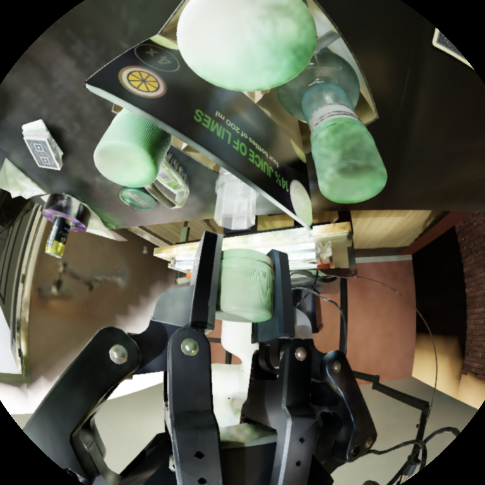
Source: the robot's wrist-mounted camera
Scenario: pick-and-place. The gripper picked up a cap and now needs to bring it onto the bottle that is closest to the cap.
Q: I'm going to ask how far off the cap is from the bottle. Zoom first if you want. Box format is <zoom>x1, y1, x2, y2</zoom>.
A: <zoom>170, 160, 350, 340</zoom>
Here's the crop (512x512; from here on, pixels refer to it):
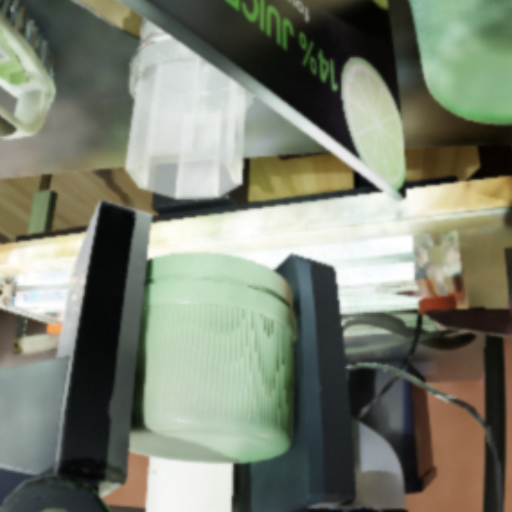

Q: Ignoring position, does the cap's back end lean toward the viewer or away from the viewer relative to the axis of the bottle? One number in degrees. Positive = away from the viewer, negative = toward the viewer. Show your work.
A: If it were straight, the cap would be seen about 76° from end-on
It's seen about 64° from end-on
Its back end leans 76 - 64 = 12° toward the viewer, so its leading end points away from the viewer
Final answer: -12

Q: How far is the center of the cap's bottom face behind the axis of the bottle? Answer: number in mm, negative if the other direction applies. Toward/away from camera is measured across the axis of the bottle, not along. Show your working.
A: Leading end at (206, 294), bottle at (184, 176)
Gap along the axis ≈ 23.2 mm
Pushed straight on, it lands at (215, 153)
Its miss has a component of 24.9 px toward the viewer
Scale that way ≈ 2.66 px/mm
Offset = 24.9 / 2.66 = 9.4 mm
Final answer: -9.4

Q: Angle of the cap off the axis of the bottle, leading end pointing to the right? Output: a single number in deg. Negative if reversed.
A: 1
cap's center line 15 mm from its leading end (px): (199, 393)
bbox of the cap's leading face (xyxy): [122, 250, 291, 328]
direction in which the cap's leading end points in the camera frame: [0.06, -0.84, 0.54]
